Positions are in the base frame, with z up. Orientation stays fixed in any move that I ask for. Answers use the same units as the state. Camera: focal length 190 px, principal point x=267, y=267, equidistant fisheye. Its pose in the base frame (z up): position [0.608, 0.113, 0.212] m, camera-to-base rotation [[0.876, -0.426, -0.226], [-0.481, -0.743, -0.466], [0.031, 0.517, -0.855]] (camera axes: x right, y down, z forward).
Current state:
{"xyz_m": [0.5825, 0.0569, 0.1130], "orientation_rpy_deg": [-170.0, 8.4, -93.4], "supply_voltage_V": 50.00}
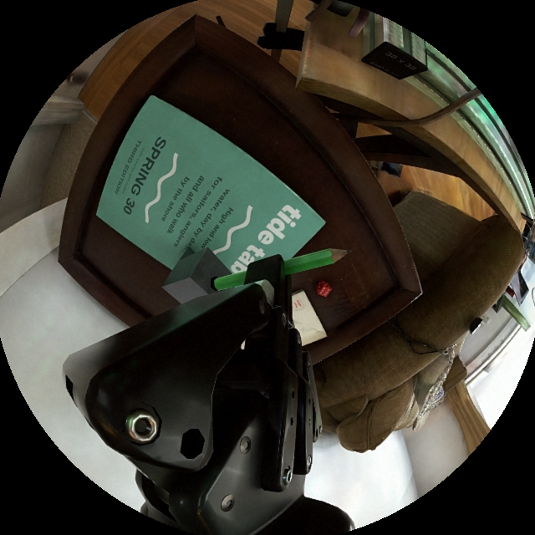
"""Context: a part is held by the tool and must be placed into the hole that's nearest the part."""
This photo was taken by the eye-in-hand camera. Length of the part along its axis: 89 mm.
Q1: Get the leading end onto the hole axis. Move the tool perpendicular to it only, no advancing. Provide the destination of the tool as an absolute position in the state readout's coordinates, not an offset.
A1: [0.5858, 0.0515, 0.1041]

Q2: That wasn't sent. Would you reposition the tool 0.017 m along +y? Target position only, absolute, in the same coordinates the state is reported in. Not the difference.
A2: [0.5825, 0.0739, 0.1130]
